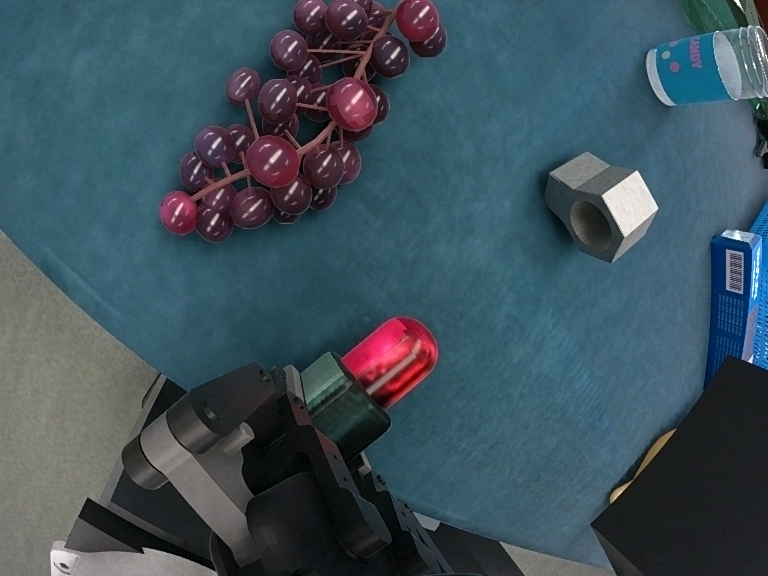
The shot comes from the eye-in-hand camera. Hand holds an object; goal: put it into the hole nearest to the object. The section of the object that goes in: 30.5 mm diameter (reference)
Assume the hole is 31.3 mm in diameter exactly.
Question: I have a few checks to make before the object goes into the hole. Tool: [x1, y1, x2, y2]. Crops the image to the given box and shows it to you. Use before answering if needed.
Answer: [260, 120, 680, 540]
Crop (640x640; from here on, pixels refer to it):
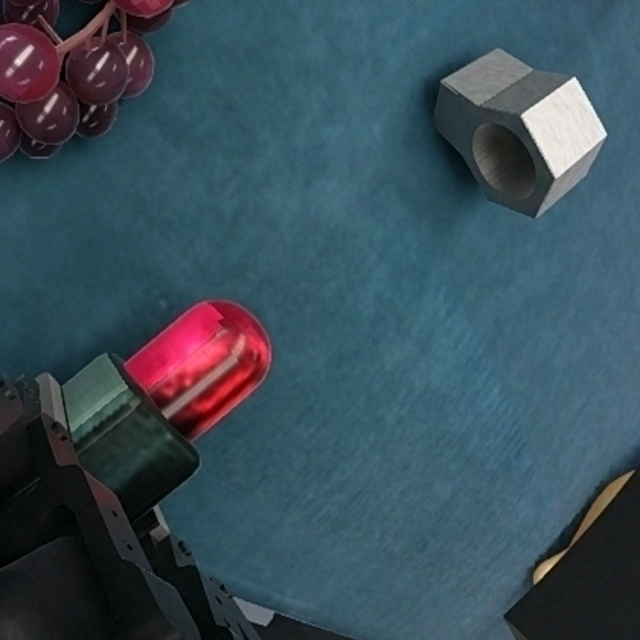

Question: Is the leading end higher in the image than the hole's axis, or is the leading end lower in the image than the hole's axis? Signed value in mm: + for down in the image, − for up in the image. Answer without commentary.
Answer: -3.3

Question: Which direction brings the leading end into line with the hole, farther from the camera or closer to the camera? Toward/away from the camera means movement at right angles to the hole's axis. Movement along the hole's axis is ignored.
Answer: Farther
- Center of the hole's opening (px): (503, 161)
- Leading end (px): (254, 320)
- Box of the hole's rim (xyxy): [472, 122, 536, 199]
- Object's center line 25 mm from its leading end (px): (191, 375)
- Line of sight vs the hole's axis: 51 degrees
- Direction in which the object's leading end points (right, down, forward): [0.76, -0.63, 0.16]
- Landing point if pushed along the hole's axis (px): (501, 152)
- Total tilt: 8 degrees
